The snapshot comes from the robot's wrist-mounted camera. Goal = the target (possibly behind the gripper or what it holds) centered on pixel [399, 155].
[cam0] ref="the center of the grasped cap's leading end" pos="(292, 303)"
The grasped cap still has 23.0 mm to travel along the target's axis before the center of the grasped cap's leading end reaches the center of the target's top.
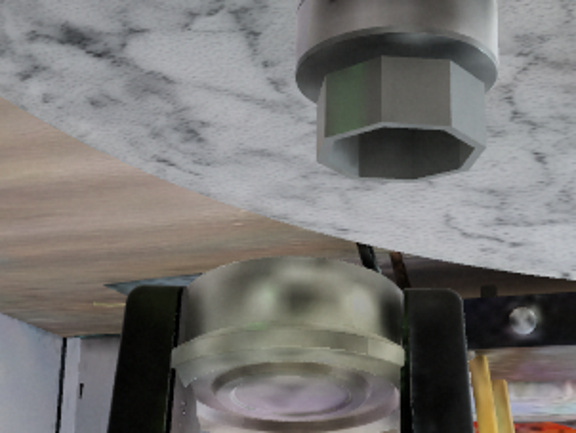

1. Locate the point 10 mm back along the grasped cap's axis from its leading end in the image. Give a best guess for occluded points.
(291, 377)

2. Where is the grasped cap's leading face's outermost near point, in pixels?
(287, 254)

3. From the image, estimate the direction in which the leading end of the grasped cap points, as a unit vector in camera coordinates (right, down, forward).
[0.03, -0.90, 0.43]

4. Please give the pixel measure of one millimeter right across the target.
7.3

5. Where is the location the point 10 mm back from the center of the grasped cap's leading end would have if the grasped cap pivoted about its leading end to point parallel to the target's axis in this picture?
(291, 381)

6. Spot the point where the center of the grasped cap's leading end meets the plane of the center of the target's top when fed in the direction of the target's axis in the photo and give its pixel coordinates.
(296, 135)

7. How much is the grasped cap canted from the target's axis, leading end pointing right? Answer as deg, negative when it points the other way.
-0.5

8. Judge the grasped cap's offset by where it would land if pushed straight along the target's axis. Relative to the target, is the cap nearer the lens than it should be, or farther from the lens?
Nearer

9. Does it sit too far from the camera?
No.

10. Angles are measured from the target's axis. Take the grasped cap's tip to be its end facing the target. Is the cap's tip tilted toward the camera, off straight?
No.
